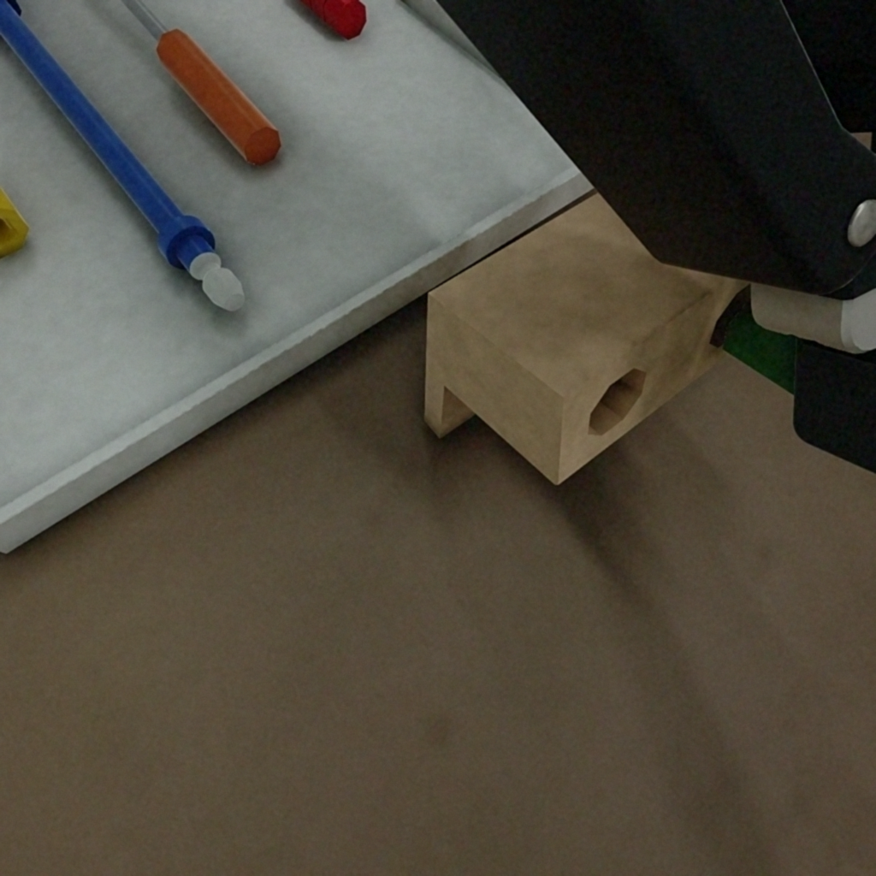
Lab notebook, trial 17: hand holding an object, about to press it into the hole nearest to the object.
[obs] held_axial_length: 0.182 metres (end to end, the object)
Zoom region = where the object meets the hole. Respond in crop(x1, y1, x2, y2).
crop(680, 250, 810, 380)
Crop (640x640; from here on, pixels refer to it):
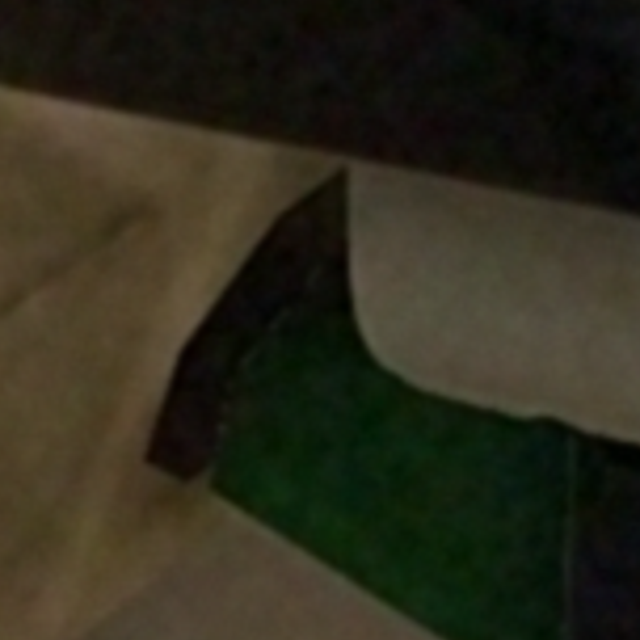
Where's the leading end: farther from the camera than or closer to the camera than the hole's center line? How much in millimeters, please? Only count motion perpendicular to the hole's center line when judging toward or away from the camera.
Farther, 3.9 mm
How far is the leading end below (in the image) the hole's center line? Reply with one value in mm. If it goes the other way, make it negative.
0.5
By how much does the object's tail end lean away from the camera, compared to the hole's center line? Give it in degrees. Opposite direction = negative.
-12
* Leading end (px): [340, 368]
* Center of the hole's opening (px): [278, 319]
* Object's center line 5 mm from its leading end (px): [432, 423]
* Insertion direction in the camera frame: [-0.60, -0.59, 0.54]
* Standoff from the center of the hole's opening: 2.2 mm
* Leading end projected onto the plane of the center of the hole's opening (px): [296, 344]
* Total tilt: 12 degrees
